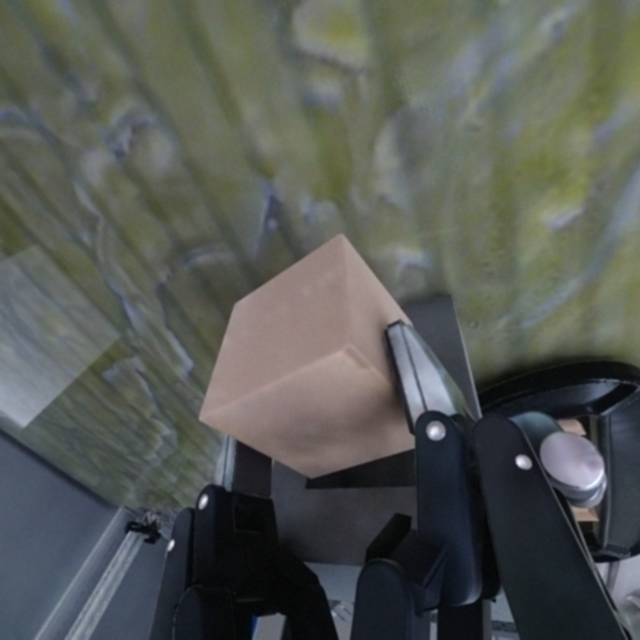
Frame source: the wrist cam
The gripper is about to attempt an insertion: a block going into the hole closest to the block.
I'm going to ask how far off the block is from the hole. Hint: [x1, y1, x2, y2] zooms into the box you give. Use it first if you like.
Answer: [160, 170, 540, 550]
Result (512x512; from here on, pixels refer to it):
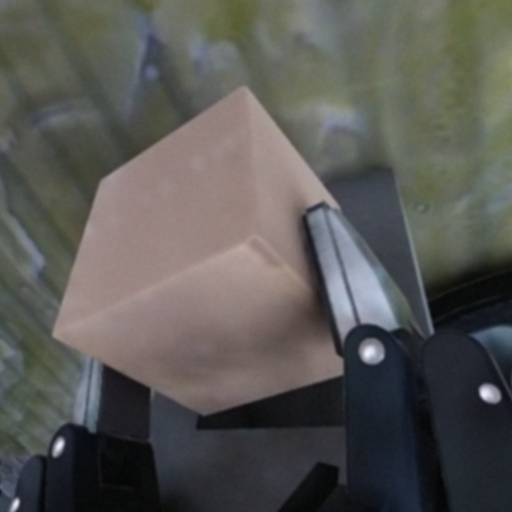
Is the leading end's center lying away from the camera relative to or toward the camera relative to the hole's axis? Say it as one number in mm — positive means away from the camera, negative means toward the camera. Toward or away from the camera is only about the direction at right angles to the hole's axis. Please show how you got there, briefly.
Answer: Leading end at (276, 305), hole at (292, 339)
Gap along the axis ≈ 14.9 mm
Pushed straight in, it lands at (290, 332)
Its miss has a component of 7.3 px away from the camera
Scale that way ≈ 2.26 px/mm
Offset = 7.3 / 2.26 = 3.2 mm
Answer: 3.2
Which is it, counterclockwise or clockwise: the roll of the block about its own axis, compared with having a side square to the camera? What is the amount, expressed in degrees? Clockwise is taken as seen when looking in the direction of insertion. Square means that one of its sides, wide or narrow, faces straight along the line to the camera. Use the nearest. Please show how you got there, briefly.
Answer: Across its leading end, its midline runs from (205, 333) to (359, 272)
Square to the camera, that would run from (217, 375) to (332, 237)
So it's rolled about 36° clockwise
Answer: clockwise, 36°
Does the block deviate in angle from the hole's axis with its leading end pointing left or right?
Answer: right
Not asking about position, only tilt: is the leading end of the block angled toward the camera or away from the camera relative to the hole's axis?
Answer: away
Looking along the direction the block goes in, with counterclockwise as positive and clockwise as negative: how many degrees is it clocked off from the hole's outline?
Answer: 6°
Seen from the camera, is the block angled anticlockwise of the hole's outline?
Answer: Yes
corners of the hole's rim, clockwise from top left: (227, 287), (375, 262), (397, 424), (194, 430)
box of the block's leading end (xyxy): [203, 206, 386, 417]
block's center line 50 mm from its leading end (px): (181, 222)
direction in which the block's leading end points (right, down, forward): [0.60, 0.59, 0.54]
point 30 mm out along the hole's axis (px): (260, 282)
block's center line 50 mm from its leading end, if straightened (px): (214, 191)
